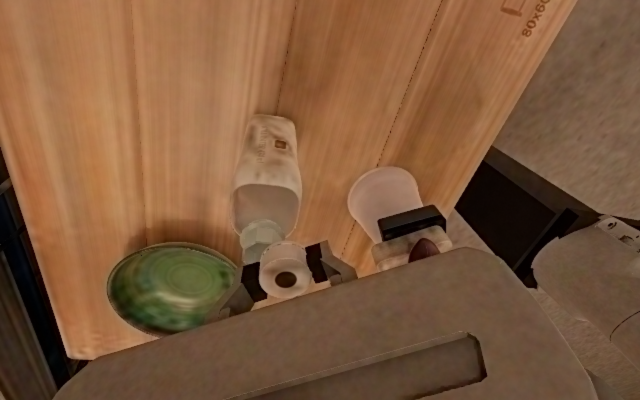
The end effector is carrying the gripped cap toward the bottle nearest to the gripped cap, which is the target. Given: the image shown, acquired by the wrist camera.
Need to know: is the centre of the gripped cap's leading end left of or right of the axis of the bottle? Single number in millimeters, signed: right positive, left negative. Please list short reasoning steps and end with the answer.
Leading end at (285, 260), bottle at (261, 256)
Gap along the axis ≈ 4.4 mm
Pushed straight on, it lands at (285, 255)
Its miss has a component of 24.1 px right
Scale that way ≈ 1.57 px/mm
Offset = 24.1 / 1.57 = 15.4 mm
=> 15.4
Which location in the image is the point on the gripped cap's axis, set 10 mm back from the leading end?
(285, 271)
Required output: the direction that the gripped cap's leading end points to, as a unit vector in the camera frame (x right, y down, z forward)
[-0.11, -0.48, 0.87]
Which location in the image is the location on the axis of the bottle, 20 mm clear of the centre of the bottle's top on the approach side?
(259, 280)
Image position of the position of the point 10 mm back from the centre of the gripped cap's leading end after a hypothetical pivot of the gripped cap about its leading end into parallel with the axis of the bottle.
(286, 272)
